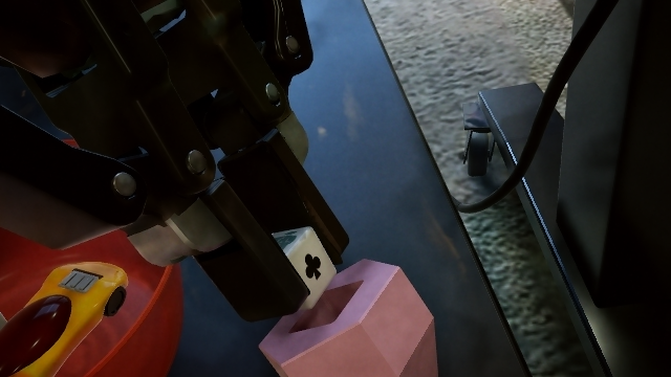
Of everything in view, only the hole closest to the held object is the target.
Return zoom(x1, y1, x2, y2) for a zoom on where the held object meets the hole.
zoom(230, 197, 410, 377)
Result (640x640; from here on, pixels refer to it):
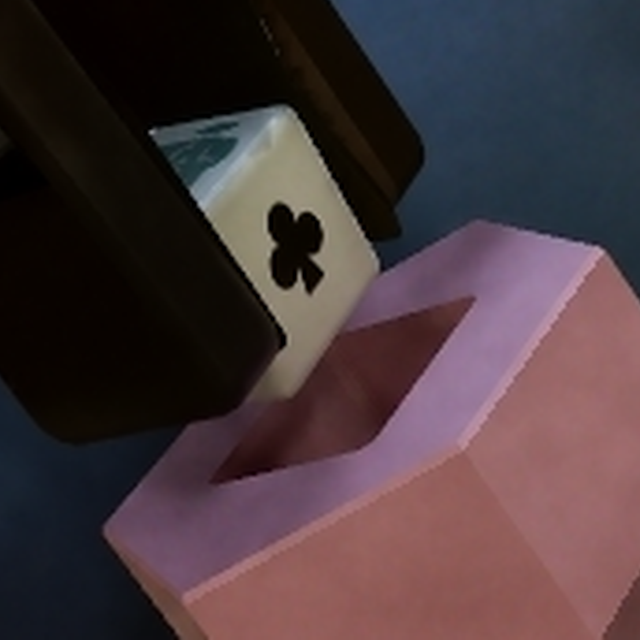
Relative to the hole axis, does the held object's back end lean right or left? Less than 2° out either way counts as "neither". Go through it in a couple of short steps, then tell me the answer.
Leading end at x=262, y=343
10 mm back along its center line: x=200, y=237
If it were straight, that would be at x=186, y=238
The difference has a component of 11.9 px right
At about 13.63 px/mm, that's 11.9 / 13.63 = 0.9 mm
Its back end leans asin(0.9 / 10) = 5° that way, so its leading end points left
Answer: right
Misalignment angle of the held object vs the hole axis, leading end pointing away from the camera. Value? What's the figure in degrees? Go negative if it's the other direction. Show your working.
Leading end at x=262, y=343
10 mm back along its center line: x=200, y=237
If it were straight, that would be at x=186, y=238
The difference has a component of 4.9 px closer to the camera
At about 3.33 px/mm, that's 4.9 / 3.33 = 1.5 mm
Its back end leans asin(1.5 / 10) = 9° that way, so its leading end points farther from the camera
Answer: 9
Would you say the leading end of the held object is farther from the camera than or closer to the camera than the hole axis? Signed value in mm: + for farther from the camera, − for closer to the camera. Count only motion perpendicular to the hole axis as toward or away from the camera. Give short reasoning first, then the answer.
Leading end at x=262, y=343, hole at x=342, y=390
Gap along the axis ≈ 6.2 mm
Pushed straight in, it lands at x=307, y=407
Its miss has a component of 6.6 px farther from the camera
Scale that way ≈ 4.39 px/mm
Offset = 6.6 / 4.39 = 1.5 mm
Answer: 1.5
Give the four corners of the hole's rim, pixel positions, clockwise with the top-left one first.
x=320, y=339, x=486, y=291, x=368, y=448, x=198, y=489
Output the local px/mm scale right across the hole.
13.4
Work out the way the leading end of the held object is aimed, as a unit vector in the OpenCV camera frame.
[0.44, 0.84, 0.33]
